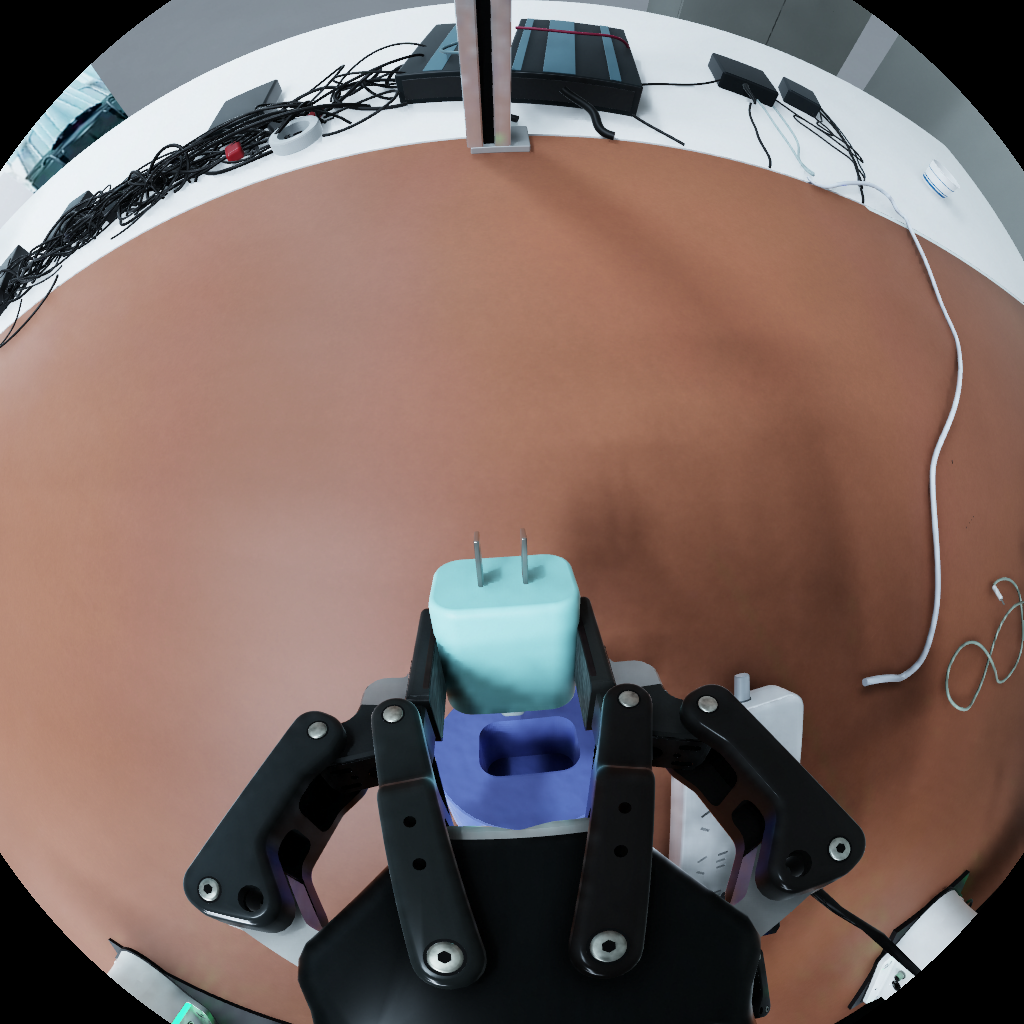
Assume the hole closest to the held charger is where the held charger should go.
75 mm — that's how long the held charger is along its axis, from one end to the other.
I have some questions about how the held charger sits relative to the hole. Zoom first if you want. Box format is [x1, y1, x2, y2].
[270, 440, 750, 920]
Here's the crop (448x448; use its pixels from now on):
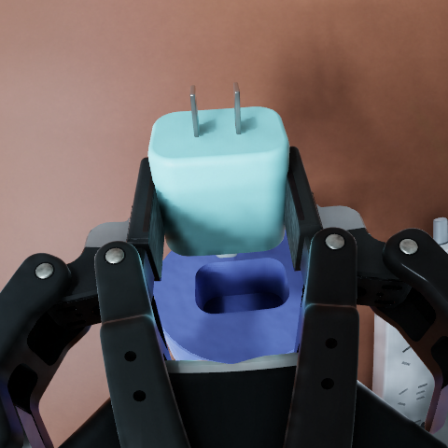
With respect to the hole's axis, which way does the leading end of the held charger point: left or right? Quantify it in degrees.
Left, 1 deg
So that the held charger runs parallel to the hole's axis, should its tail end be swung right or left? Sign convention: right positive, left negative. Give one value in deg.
-1
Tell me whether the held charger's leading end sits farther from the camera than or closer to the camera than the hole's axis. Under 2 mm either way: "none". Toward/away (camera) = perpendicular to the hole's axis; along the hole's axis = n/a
Closer
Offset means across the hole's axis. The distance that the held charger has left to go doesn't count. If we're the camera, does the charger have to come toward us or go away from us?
away from us
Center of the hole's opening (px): (241, 284)
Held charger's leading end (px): (226, 253)
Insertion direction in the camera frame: [0.07, 0.91, 0.42]
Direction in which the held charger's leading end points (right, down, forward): [0.05, 0.91, 0.41]
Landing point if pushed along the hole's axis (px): (232, 301)
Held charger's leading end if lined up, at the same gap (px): (237, 235)
